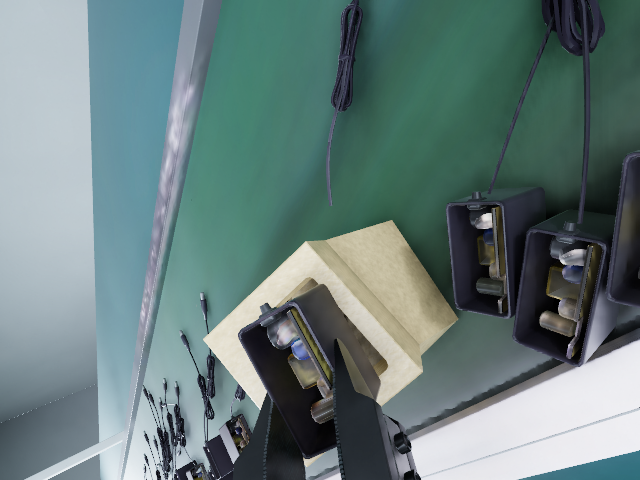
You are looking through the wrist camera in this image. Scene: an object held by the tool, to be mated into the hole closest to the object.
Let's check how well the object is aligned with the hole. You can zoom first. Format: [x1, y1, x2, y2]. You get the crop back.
[190, 240, 430, 480]
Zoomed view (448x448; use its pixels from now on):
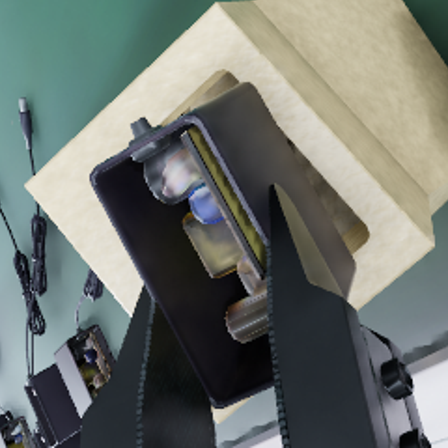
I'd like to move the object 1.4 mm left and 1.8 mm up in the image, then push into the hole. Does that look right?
No. Swing the object's back end 3 degrees right, pivoting on its leading end. Twist it 12 degrees counterclockwise, as seen from its back end. Then make that move, and slide it straight in.
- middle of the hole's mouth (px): (253, 187)
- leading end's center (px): (258, 196)
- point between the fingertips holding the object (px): (223, 214)
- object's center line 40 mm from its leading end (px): (203, 263)
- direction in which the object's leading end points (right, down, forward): [0.27, -0.04, 0.96]
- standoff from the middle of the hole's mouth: 1.3 mm
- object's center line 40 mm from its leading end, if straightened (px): (216, 257)
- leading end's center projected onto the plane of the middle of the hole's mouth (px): (259, 195)
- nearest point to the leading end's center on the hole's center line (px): (252, 188)
